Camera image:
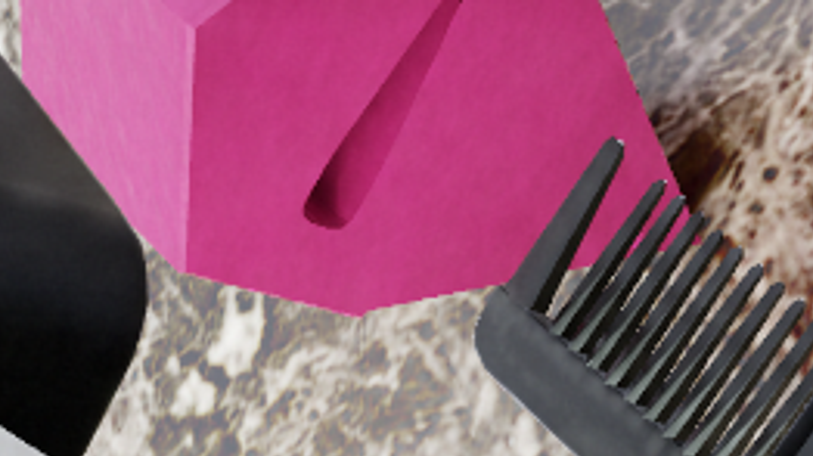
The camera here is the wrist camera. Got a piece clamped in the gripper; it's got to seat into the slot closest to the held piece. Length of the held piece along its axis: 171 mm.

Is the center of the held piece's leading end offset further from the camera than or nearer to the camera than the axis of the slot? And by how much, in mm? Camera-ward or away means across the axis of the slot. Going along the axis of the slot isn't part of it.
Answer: nearer, 4.5 mm
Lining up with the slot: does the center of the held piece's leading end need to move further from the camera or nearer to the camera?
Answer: further
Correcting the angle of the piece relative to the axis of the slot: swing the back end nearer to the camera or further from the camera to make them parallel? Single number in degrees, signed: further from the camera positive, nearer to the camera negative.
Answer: -1
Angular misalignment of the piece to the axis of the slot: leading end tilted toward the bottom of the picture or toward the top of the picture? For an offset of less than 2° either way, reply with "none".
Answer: none
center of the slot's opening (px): (387, 110)
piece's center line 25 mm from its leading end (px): (716, 395)
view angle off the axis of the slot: 48°
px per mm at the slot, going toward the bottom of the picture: 9.5
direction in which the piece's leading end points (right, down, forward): [-0.66, -0.63, 0.41]
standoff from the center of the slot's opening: 28.9 mm
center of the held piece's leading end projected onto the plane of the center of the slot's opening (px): (363, 92)
